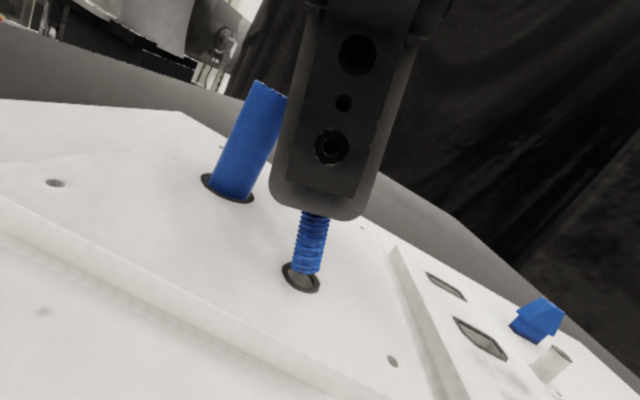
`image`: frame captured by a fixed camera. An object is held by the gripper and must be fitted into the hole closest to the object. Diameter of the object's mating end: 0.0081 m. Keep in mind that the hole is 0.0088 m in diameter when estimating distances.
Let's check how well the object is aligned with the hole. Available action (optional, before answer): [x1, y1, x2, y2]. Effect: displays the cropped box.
[220, 190, 370, 340]
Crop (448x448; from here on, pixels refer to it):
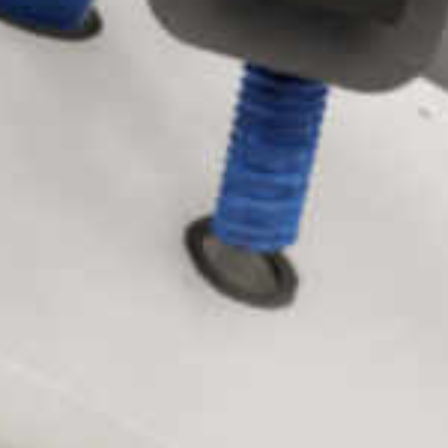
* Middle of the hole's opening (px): (242, 260)
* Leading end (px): (253, 233)
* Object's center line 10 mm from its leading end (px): (274, 134)
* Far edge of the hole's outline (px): (254, 240)
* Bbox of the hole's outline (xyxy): [202, 228, 281, 293]
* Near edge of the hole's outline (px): (228, 281)
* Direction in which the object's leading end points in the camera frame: [-0.20, 0.96, 0.21]
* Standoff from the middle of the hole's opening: 4.8 mm
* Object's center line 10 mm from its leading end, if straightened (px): (307, 149)
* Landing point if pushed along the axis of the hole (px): (229, 271)

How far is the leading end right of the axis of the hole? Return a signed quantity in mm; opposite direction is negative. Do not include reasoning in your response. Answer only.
-0.5

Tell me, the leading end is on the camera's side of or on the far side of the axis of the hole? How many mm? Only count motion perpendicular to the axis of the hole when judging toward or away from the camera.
3.0 mm to the camera's side

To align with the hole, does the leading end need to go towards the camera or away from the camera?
Away

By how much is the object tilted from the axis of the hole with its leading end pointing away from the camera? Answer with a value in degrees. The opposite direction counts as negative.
-1
